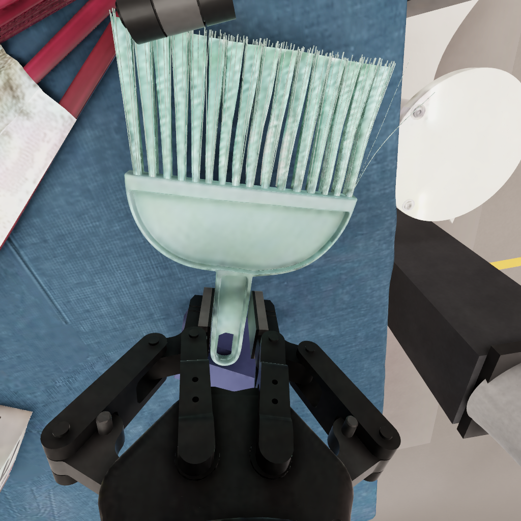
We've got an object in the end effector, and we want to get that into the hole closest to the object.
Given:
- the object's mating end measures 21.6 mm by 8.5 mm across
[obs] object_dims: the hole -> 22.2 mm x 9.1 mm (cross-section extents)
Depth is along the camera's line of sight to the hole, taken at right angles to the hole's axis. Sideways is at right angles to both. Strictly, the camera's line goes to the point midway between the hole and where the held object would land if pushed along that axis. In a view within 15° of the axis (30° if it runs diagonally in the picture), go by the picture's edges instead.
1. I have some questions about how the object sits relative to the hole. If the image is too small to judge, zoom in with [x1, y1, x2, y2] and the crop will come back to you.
[170, 280, 320, 430]
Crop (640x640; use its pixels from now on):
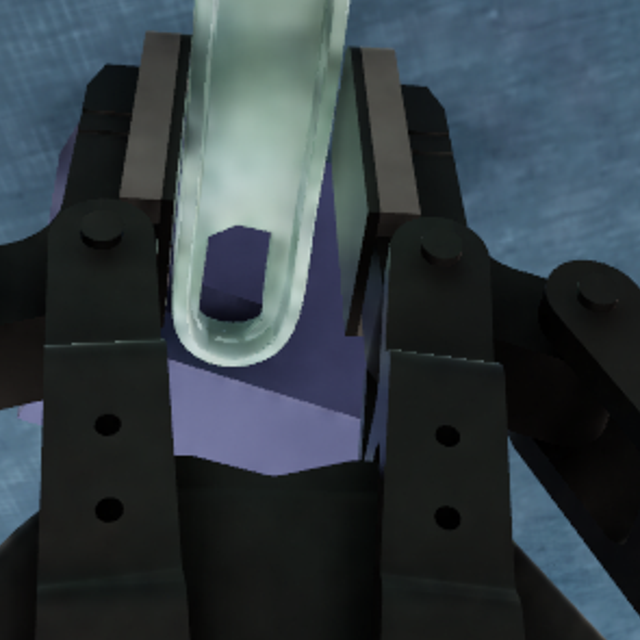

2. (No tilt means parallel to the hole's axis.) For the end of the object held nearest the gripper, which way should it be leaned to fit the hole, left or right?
right

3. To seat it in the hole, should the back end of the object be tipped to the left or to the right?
right

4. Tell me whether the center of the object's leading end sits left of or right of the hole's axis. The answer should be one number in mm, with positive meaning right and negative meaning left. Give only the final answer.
6.2

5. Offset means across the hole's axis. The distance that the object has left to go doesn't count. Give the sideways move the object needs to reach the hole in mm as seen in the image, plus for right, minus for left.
-6.2 mm

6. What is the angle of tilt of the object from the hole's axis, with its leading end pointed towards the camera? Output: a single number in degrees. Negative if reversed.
-10

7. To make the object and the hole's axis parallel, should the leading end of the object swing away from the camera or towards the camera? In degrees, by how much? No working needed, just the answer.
Towards, 10°

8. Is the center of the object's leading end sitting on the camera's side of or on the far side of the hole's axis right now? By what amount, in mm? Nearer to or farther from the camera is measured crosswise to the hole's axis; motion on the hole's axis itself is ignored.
Camera's side, 8.6 mm
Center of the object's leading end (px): (230, 350)
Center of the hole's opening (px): (216, 308)
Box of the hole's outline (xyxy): [158, 270, 272, 346]
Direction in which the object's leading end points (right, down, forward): [-0.13, 0.87, 0.48]
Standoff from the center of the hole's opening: 2.0 mm
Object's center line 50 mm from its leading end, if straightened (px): (379, 147)
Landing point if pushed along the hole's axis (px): (224, 357)
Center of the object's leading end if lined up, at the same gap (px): (221, 301)
